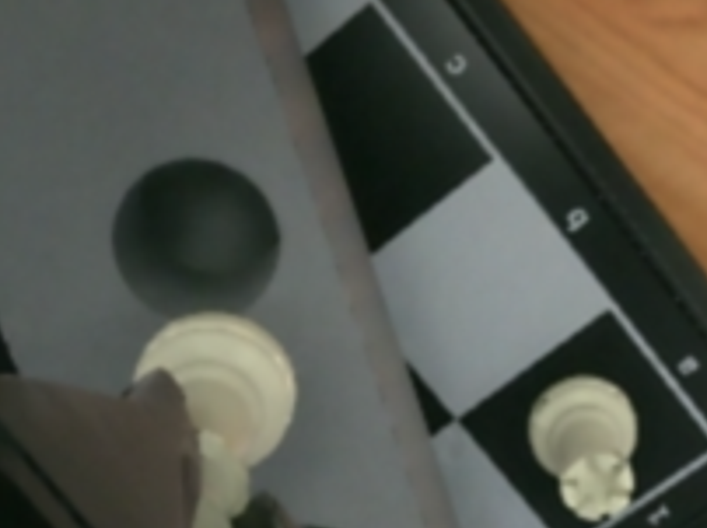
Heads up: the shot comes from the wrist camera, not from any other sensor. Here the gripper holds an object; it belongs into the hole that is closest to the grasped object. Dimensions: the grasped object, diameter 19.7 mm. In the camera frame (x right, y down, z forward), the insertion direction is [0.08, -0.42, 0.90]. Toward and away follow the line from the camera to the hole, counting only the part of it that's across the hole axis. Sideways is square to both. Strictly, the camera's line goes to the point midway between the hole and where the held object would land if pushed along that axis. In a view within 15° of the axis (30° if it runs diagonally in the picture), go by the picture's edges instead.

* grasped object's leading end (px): [216, 385]
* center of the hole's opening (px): [195, 243]
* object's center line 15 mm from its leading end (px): [200, 439]
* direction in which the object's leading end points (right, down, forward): [0.10, -0.50, 0.86]
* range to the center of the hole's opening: 22.9 cm
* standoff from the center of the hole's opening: 0.0304 m
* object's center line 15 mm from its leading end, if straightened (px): [202, 429]
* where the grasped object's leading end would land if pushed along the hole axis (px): [239, 312]
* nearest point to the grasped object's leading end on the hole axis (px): [166, 308]
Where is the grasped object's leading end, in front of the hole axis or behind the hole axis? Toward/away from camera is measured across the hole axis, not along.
behind
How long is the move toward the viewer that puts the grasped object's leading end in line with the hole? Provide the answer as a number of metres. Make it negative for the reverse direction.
0.0069
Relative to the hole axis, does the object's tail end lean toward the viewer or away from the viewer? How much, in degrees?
away, 5 degrees
